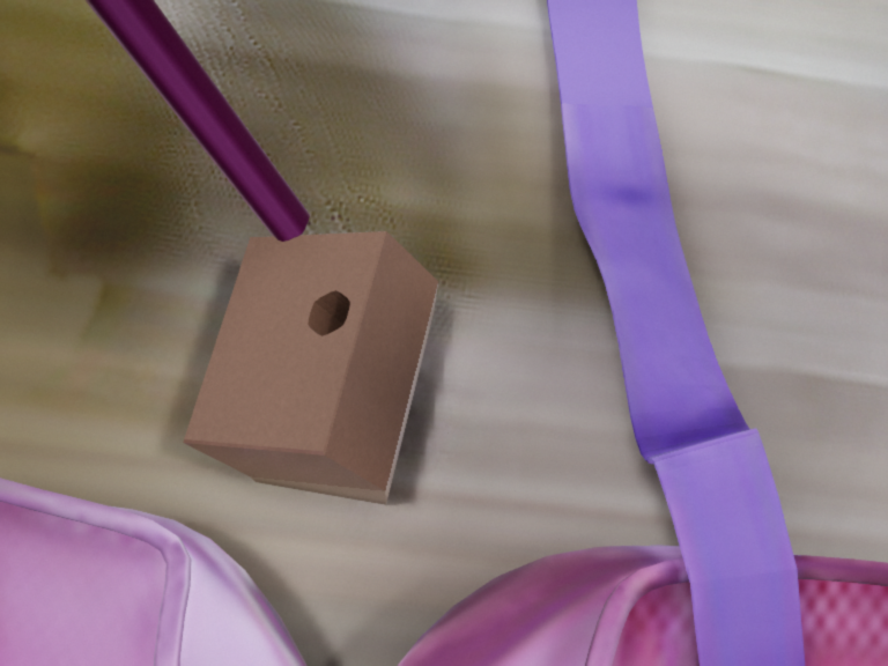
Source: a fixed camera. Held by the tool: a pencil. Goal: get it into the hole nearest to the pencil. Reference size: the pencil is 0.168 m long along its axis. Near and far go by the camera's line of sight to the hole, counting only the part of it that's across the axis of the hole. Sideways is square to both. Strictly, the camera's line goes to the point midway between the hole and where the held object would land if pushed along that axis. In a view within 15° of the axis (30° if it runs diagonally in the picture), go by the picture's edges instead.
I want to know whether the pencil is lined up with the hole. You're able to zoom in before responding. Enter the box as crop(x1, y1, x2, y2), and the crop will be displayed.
crop(150, 70, 520, 440)
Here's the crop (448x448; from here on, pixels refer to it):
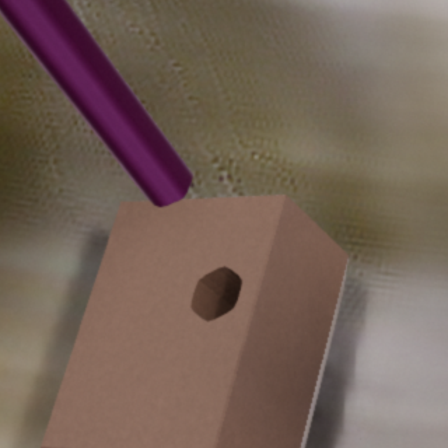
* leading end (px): (170, 187)
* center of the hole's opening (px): (216, 293)
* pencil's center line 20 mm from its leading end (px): (105, 102)
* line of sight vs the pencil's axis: 48°
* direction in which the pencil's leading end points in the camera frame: [0.34, 0.52, 0.78]
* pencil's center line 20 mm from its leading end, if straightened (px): (88, 116)
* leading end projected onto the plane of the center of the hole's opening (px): (255, 260)
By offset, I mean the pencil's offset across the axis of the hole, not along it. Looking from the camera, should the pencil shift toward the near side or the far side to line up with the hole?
Far side
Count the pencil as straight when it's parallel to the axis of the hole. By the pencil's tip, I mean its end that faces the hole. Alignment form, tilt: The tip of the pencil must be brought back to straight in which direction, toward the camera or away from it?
The tip must be brought back 2° toward the camera.
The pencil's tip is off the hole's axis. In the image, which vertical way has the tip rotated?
Down
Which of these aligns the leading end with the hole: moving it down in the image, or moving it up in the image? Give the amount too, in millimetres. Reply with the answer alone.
9 mm down
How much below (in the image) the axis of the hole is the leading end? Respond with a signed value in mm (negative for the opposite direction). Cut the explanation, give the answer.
-9
